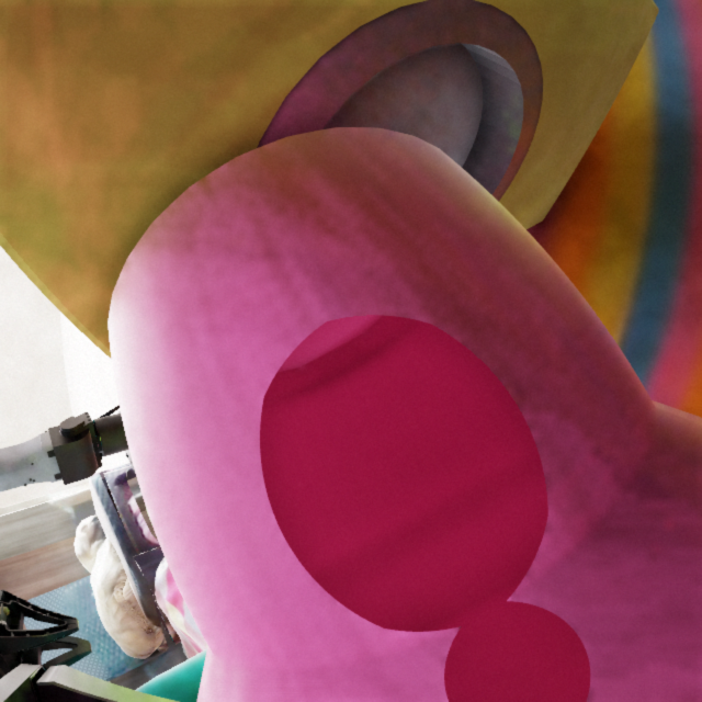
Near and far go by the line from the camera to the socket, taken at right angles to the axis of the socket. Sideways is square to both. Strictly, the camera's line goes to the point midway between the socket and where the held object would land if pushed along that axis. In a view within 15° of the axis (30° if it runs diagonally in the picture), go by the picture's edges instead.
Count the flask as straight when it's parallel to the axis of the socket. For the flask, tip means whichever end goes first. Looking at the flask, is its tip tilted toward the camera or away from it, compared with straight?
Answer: away
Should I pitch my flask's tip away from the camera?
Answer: No.
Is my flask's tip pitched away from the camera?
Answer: Yes.
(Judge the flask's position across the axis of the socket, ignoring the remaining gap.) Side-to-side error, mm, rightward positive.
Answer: -27.7 mm
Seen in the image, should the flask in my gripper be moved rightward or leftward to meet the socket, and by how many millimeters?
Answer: Rightward, 27.7 mm
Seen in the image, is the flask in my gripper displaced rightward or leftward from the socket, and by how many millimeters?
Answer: Leftward, 27.7 mm
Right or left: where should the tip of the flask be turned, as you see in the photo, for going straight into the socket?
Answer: left
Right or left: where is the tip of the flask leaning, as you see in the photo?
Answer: right
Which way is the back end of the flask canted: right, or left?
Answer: It's canted left.
